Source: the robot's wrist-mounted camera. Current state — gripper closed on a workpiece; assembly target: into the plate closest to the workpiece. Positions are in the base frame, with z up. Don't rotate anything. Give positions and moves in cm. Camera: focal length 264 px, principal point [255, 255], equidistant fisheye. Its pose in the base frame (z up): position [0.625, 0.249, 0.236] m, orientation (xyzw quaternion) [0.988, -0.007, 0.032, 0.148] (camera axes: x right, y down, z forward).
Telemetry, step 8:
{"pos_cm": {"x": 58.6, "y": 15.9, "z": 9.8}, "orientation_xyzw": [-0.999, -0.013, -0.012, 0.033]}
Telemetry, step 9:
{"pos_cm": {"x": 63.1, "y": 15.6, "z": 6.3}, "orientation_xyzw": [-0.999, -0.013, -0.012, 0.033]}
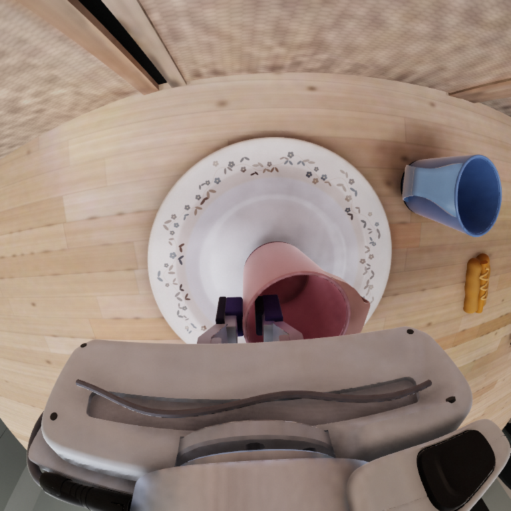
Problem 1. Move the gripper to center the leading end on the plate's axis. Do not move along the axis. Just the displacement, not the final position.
{"x": 0.2, "y": -0.2, "z": 0.0}
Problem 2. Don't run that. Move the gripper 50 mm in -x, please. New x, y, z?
{"x": 58.1, "y": 15.6, "z": 6.3}
